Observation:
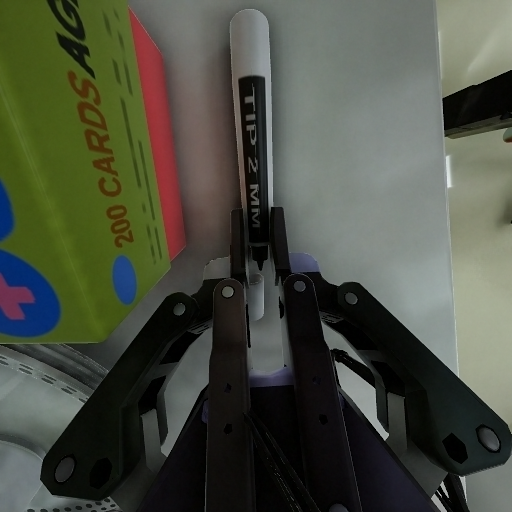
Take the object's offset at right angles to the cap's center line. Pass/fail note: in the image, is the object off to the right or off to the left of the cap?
Off to the right
